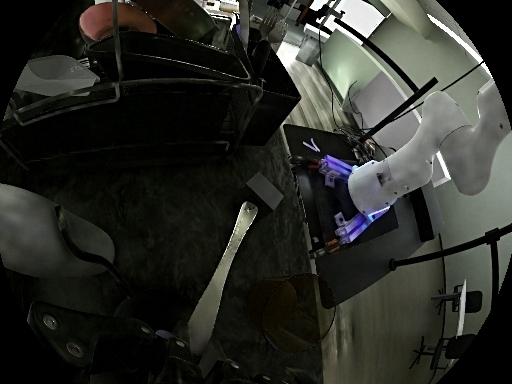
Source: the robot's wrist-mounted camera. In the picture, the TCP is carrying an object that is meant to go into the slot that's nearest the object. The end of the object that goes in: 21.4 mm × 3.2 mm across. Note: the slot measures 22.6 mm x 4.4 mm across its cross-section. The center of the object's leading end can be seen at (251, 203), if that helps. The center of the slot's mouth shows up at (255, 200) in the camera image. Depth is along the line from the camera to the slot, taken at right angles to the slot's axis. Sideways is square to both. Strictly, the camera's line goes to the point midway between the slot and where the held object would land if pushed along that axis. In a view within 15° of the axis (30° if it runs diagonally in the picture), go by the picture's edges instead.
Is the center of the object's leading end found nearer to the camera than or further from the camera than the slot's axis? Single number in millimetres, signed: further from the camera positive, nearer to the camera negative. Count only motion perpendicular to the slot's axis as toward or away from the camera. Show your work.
Leading end at (251, 203), slot at (255, 200)
Gap along the axis ≈ 12.5 mm
Pushed straight in, it lands at (256, 198)
Its miss has a component of 1.6 px nearer to the camera
Scale that way ≈ 0.51 px/mm
Offset = 1.6 / 0.51 = 3.1 mm
Answer: -3.1
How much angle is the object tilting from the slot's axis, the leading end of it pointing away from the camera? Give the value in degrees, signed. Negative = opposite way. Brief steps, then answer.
If it were straight, the object would be seen about 48° from end-on
It's seen about 37° from end-on
Its tail end leans 48 - 37 = 11° nearer to the camera, so its leading end points further from the camera
Answer: 11
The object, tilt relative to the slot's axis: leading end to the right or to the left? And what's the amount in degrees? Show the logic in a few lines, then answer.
Leading end at (251, 203)
50 mm back along its center line: (240, 229)
If it were straight, that would be at (230, 228)
The difference has a component of 8.5 px to the right
At about 0.9 px/mm, that's 8.5 / 0.9 = 9.4 mm
Its tail end leans asin(9.4 / 50) = 11° that way, so its leading end points to the left
Answer: Left, 11°
